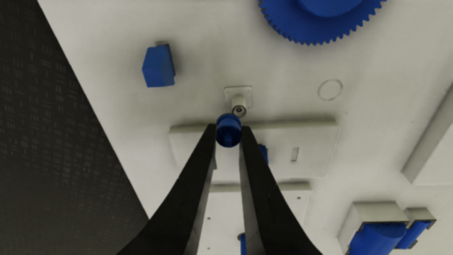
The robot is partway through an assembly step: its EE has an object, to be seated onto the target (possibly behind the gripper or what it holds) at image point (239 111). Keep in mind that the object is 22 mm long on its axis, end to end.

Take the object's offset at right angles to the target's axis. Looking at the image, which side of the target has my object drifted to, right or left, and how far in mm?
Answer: Left, 6 mm

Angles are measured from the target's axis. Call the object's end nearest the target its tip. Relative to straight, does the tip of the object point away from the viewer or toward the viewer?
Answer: away

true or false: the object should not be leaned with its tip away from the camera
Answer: true

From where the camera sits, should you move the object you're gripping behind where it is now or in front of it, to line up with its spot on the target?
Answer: In front
